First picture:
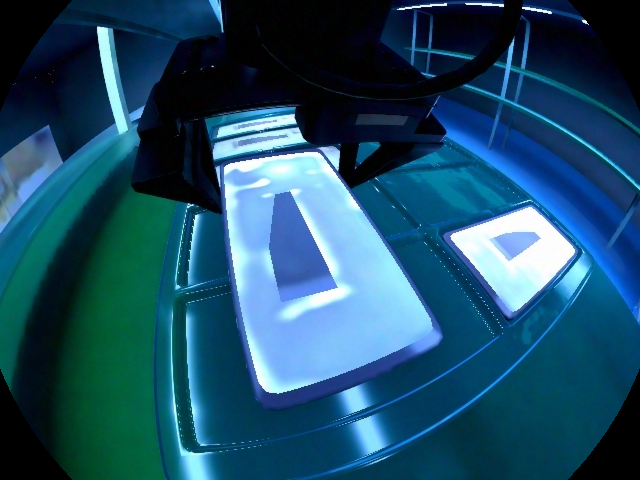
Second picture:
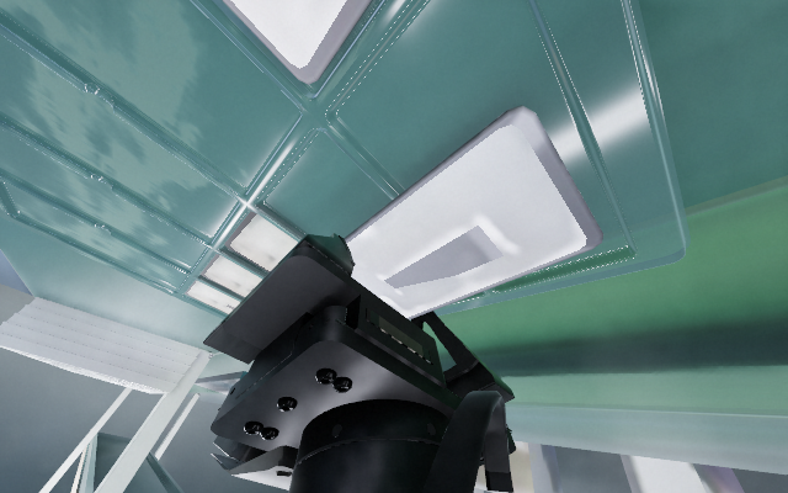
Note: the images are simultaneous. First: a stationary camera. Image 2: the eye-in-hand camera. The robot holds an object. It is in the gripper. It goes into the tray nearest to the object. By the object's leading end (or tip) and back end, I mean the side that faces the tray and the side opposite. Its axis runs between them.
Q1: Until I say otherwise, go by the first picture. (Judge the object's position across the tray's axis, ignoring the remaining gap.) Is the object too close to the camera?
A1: No.
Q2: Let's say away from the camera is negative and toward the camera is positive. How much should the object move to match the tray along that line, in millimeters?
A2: +2 mm
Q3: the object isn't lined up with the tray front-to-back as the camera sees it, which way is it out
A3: back, away from the camera
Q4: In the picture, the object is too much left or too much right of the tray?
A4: Too much left
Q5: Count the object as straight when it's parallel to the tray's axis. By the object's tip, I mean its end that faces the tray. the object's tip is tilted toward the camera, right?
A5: no
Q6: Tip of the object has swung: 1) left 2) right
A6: 1
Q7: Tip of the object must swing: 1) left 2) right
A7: 2
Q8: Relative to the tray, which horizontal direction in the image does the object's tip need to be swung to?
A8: Right
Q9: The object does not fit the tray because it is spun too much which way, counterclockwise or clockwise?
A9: counterclockwise
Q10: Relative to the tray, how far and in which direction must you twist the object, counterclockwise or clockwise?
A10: Twist it 2° clockwise.
